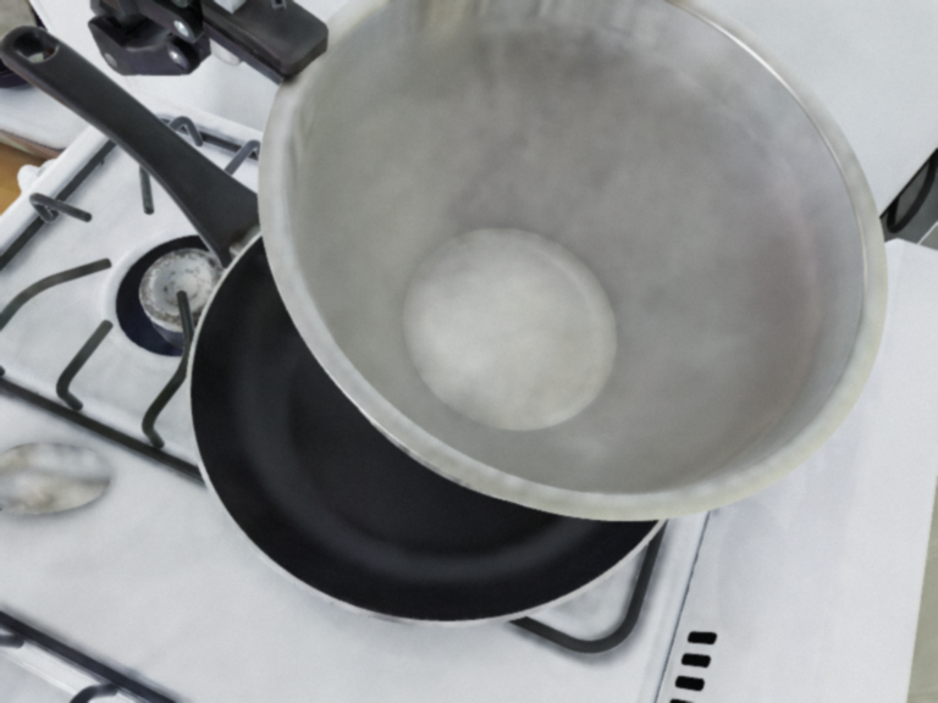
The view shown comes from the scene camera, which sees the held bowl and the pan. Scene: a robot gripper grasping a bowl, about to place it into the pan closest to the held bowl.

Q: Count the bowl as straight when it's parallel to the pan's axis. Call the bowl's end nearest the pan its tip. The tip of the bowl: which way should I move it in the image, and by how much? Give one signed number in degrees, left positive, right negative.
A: -10°
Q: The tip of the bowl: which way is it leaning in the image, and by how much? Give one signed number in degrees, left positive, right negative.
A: 10°
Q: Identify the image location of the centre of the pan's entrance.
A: (449, 354)
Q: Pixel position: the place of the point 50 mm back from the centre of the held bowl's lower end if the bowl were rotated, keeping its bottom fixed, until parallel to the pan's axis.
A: (521, 263)
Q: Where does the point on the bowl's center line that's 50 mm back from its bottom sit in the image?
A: (540, 277)
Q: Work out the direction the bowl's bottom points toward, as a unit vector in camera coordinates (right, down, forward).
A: [-0.18, 0.35, 0.92]
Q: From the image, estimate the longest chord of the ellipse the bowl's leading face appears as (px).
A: 227 px
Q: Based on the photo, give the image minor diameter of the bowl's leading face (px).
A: 202 px
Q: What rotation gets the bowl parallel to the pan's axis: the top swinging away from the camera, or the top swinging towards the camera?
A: away
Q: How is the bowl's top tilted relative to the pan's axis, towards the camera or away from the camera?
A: towards
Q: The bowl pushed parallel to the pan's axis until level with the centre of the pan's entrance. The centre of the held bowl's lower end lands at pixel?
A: (506, 357)
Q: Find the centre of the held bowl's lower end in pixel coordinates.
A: (512, 324)
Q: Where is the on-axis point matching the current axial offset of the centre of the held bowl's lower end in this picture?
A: (449, 321)
